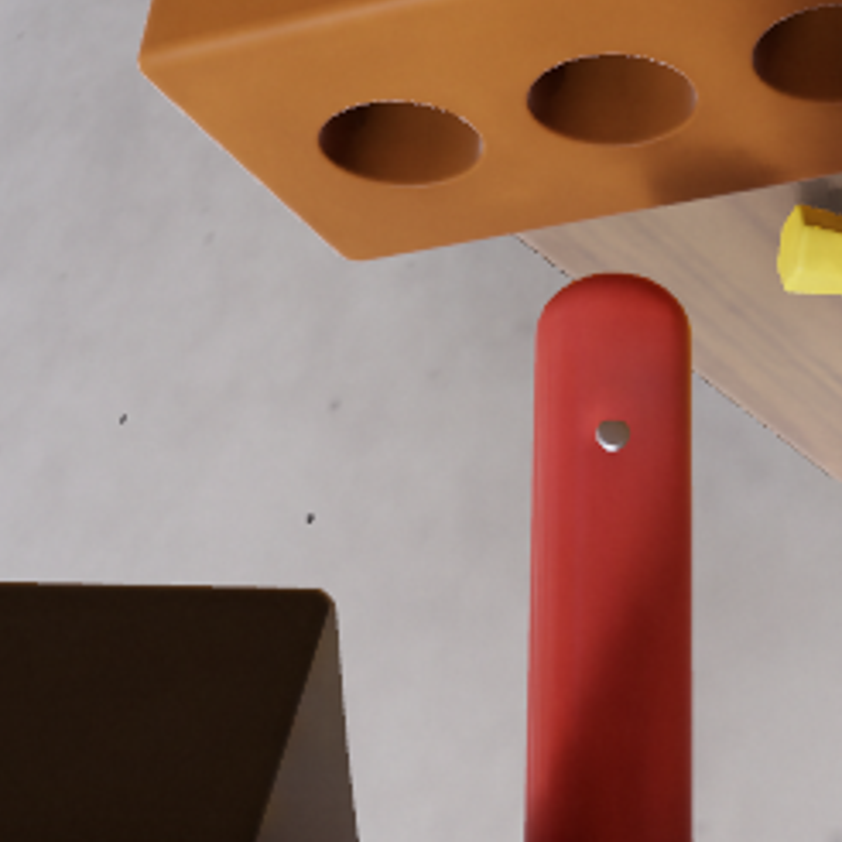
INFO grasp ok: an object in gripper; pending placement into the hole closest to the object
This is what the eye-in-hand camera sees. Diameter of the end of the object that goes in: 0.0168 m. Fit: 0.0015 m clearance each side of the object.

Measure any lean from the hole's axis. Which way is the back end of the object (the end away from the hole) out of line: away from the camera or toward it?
Away from the camera
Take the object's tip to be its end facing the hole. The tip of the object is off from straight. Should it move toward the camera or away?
away
